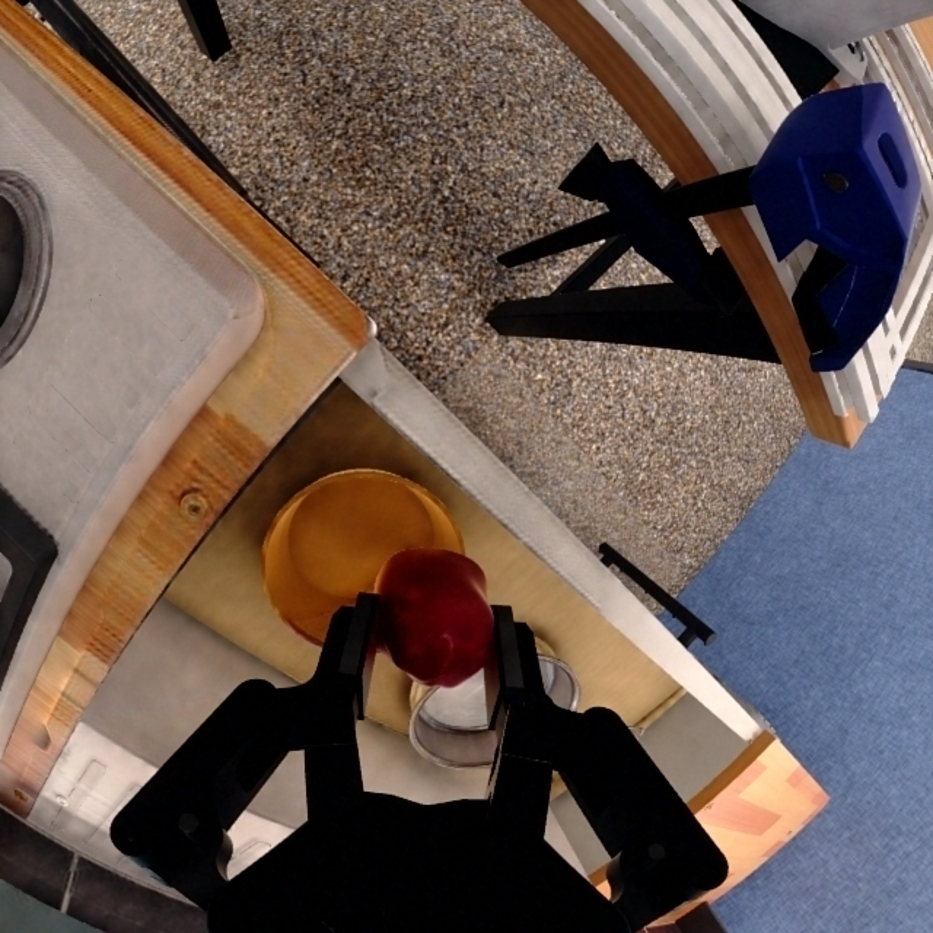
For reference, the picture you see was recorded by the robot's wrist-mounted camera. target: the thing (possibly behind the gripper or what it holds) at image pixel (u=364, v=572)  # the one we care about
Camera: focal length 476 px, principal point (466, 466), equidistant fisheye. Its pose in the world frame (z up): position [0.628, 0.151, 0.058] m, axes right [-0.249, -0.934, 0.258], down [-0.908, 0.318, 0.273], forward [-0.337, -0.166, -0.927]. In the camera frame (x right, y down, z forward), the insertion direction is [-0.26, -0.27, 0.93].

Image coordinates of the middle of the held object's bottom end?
(429, 593)
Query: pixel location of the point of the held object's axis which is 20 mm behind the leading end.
(435, 626)
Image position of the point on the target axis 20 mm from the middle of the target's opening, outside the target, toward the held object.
(368, 599)
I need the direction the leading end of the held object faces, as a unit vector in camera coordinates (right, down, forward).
[-0.17, -0.33, 0.93]
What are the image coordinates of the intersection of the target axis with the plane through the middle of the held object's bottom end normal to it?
(367, 596)
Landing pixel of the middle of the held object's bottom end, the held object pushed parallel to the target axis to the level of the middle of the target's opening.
(420, 570)
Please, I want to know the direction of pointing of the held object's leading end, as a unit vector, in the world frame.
[0.03, -0.10, -0.99]
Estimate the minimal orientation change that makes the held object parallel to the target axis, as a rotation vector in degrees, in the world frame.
[6, 2, 0]
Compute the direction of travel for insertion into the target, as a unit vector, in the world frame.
[0.00, 0.00, -1.00]
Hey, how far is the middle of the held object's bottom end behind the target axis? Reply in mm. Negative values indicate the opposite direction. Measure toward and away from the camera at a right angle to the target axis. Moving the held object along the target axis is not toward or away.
4.9
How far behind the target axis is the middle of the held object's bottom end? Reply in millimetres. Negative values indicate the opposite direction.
4.9
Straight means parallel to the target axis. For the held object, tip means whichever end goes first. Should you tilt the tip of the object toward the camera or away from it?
away
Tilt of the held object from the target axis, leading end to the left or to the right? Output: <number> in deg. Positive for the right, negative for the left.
5
